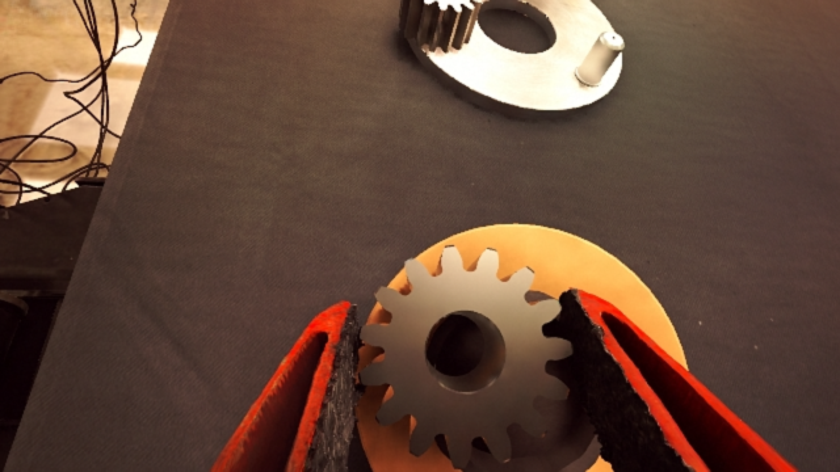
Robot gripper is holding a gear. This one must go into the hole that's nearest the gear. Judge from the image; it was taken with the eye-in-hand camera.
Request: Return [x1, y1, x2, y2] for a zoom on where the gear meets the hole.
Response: [160, 2, 630, 472]
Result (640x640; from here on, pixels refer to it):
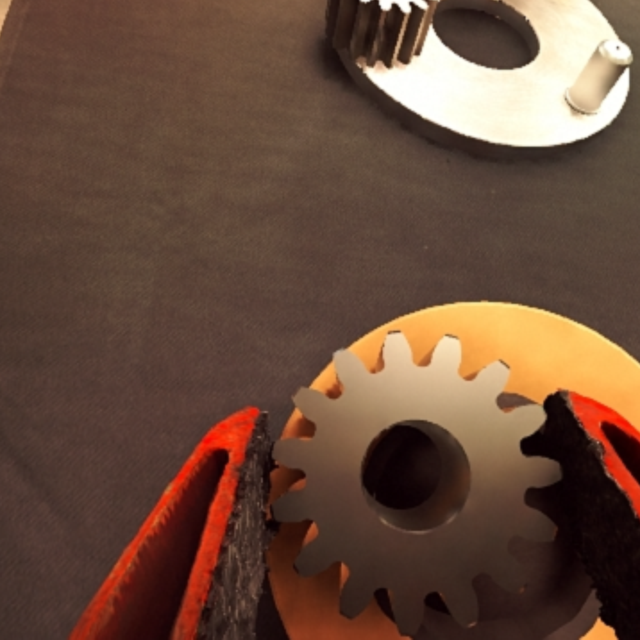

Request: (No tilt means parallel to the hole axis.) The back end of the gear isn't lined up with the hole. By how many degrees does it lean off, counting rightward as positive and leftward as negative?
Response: +5°

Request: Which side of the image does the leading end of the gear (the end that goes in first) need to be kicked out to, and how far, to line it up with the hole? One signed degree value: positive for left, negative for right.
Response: -5°

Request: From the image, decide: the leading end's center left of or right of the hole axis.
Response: left

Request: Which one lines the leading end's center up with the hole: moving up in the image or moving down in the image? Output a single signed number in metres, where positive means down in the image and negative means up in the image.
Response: 0.0106

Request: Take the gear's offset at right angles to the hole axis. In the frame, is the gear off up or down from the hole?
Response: up

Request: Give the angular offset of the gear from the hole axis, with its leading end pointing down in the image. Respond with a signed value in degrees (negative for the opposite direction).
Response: 1

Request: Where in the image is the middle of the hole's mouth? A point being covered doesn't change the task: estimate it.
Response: (486, 524)

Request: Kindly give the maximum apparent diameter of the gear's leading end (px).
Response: 236 px

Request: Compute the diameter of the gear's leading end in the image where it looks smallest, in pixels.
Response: 227 px

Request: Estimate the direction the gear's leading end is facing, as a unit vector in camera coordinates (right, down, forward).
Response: [-0.01, 0.20, 0.98]

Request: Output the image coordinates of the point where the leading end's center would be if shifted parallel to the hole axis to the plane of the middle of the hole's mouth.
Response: (400, 465)
